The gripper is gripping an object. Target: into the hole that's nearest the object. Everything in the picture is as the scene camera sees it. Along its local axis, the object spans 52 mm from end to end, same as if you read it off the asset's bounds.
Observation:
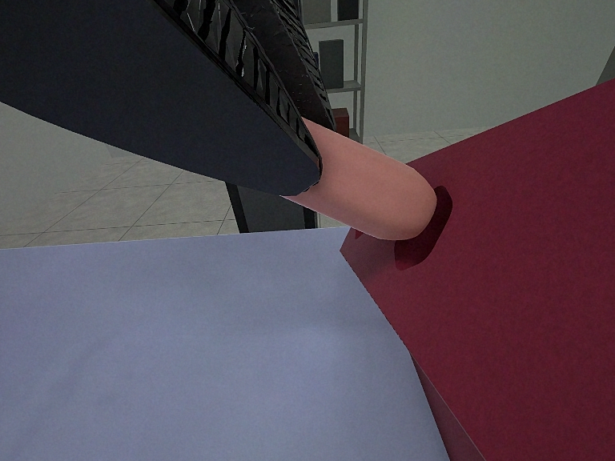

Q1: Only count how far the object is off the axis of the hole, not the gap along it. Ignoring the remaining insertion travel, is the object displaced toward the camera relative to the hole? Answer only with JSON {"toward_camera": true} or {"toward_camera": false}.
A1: {"toward_camera": true}

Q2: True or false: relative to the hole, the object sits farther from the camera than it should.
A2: False
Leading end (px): [421, 215]
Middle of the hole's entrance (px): [419, 228]
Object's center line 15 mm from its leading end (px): [371, 193]
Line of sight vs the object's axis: 68°
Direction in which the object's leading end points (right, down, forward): [0.92, 0.40, 0.04]
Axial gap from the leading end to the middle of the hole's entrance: 1.8 mm
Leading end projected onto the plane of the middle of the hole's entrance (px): [427, 218]
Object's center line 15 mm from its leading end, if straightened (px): [372, 192]
